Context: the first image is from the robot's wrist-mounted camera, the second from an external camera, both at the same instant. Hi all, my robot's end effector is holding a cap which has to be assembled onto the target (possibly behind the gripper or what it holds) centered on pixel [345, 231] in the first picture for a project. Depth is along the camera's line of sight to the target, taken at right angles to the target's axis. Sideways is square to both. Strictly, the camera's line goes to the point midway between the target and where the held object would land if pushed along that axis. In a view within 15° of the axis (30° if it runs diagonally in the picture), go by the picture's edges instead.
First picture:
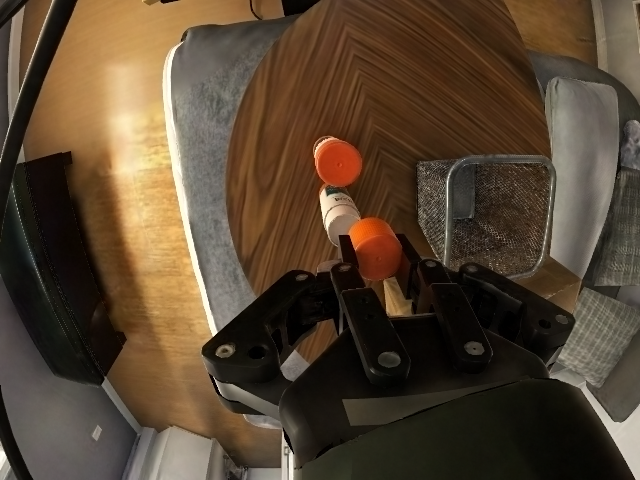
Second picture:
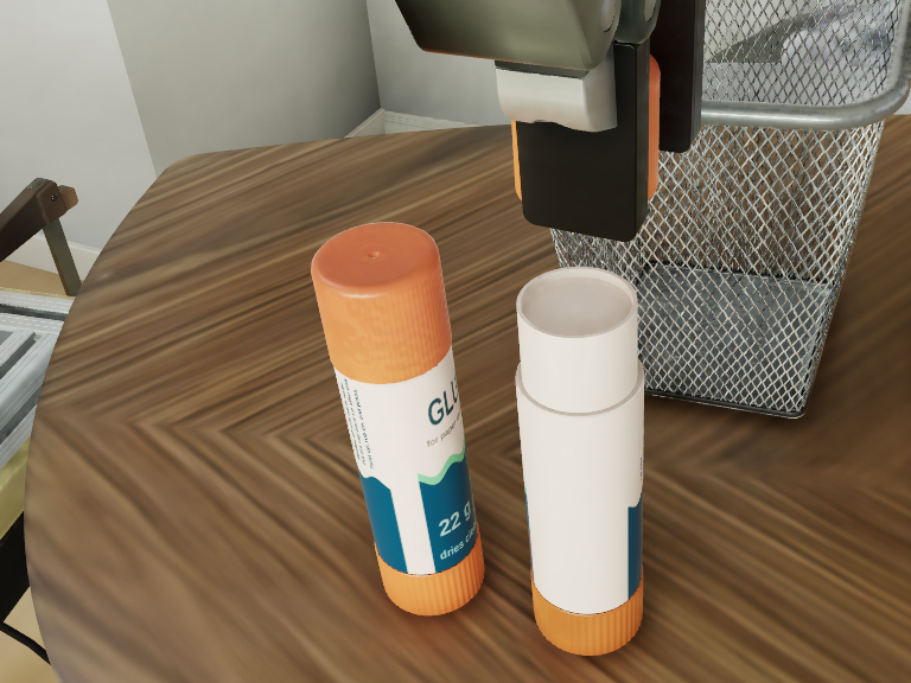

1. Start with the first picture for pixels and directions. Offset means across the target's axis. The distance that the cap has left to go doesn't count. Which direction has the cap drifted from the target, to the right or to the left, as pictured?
It has drifted to the right.
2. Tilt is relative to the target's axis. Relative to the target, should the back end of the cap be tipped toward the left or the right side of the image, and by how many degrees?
Toward the right side, 2 degrees
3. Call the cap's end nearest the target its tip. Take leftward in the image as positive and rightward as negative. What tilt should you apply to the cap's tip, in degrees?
2°
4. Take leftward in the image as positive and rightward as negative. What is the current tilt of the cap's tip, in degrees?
-2°
